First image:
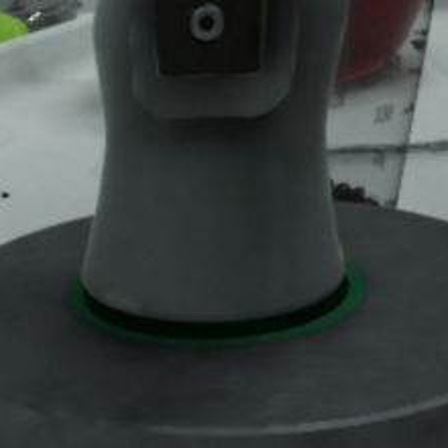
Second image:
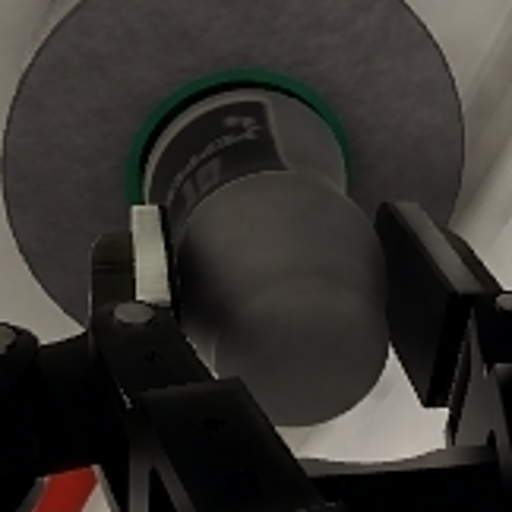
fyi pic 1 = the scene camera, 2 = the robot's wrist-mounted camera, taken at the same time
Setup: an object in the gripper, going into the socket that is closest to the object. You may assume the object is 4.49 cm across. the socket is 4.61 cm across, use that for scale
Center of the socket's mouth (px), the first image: [210, 286]
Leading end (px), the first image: [207, 272]
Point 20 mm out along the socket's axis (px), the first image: [211, 179]
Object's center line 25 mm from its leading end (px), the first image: [211, 135]
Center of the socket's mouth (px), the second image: [240, 178]
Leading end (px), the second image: [245, 185]
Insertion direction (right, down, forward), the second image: [0.00, -0.36, 0.93]
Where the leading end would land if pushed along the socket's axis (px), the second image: [243, 180]
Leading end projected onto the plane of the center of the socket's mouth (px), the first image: [207, 287]
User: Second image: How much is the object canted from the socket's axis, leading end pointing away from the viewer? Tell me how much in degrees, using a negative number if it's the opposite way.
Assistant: 1
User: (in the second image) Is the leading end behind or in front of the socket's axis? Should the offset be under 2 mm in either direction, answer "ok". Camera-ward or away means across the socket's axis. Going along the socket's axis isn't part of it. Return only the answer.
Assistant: ok
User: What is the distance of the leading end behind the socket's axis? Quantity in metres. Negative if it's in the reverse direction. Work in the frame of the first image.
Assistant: -0.001
